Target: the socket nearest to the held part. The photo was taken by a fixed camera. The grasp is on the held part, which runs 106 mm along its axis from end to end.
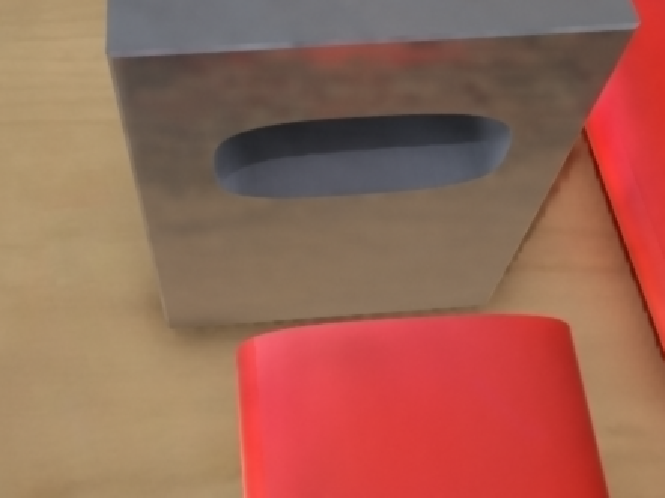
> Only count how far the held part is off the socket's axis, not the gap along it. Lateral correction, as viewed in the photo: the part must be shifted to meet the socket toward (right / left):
Left

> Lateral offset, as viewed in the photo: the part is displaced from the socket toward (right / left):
Right

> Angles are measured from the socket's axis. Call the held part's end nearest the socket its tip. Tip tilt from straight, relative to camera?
2° away from the camera.

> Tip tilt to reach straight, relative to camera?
2° toward the camera.

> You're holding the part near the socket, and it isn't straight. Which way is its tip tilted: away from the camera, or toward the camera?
away

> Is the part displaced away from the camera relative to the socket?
No
